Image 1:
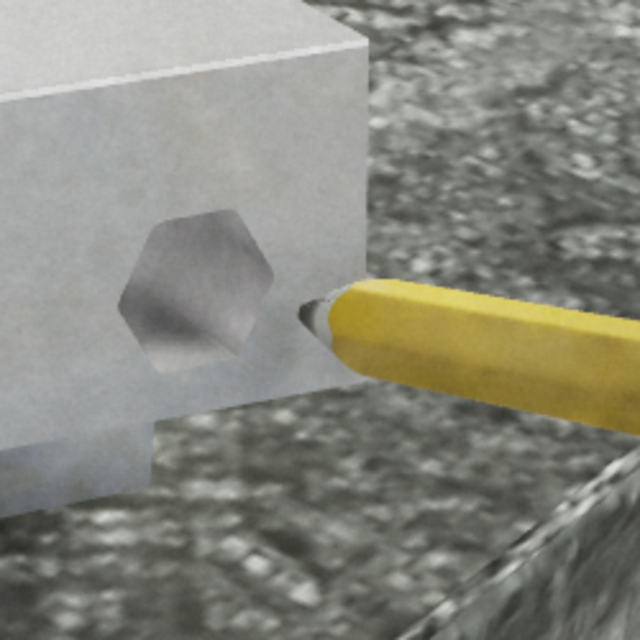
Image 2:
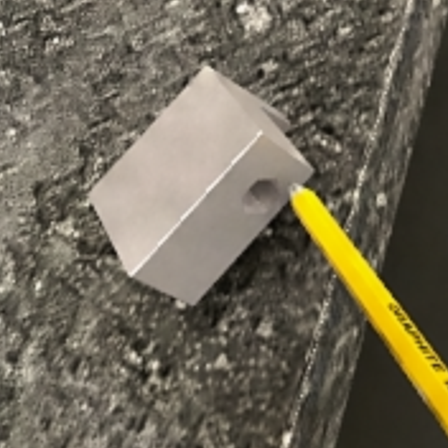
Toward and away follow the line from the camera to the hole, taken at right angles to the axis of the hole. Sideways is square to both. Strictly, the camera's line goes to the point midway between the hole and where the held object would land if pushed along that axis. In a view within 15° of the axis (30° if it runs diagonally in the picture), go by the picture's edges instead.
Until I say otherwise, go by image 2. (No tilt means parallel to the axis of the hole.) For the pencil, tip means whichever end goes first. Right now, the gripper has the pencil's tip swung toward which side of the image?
Right
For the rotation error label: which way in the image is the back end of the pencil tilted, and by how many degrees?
Left, 2.3°
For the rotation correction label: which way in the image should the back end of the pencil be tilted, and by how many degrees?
Right, 2.3°
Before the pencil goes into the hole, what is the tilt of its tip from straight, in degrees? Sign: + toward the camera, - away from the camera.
-13.6°
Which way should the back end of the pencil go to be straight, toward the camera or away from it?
Away from the camera, by 13.6°.
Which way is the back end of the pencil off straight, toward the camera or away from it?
Toward the camera, by 13.6°.
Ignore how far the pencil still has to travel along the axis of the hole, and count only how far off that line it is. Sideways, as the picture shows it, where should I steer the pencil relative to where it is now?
Further left
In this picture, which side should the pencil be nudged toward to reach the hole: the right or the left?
It should be nudged toward the left.
